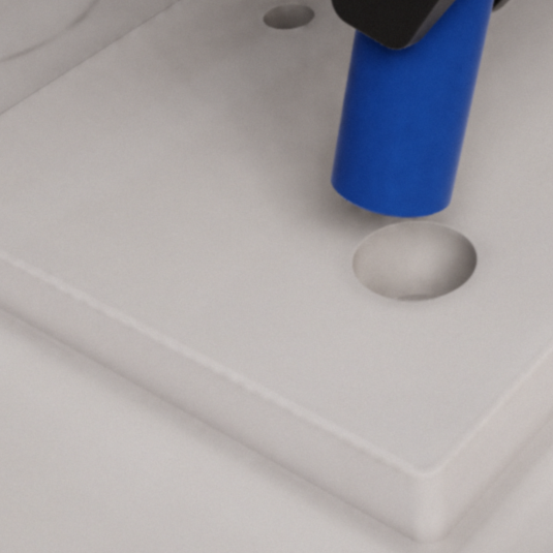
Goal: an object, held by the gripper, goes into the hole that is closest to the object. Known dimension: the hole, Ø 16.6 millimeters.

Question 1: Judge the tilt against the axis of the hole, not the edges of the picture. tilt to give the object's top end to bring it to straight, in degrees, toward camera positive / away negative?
+10°
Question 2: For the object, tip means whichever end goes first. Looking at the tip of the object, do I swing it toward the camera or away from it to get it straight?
Away
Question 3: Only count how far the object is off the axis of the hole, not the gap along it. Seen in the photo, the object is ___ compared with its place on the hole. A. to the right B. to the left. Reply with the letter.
B
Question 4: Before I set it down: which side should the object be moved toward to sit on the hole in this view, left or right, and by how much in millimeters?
Right, 2.5 millimeters
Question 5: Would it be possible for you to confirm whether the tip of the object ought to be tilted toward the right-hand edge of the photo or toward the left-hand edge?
It ought to be tilted toward the right-hand edge.
